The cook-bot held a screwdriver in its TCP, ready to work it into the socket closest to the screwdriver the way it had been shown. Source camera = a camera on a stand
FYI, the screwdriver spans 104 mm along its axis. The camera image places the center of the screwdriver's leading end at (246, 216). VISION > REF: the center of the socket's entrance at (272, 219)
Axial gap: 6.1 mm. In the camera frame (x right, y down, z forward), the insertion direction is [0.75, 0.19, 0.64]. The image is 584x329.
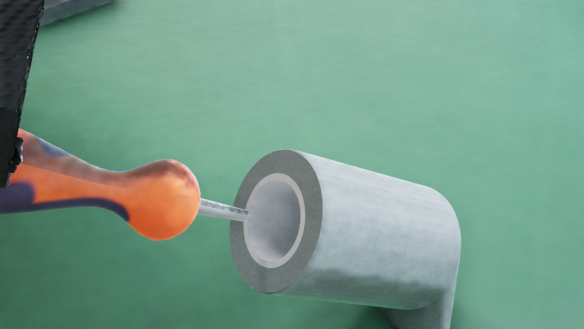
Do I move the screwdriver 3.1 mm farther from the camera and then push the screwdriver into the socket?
No. That move goes the wrong way. Move the screwdriver 3.1 mm closer to the camera. Then slide it straight in.
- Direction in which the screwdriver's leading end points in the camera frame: [0.76, 0.19, 0.63]
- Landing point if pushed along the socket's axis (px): (265, 219)
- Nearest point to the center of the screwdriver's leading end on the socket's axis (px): (254, 216)
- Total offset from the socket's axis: 3.1 mm
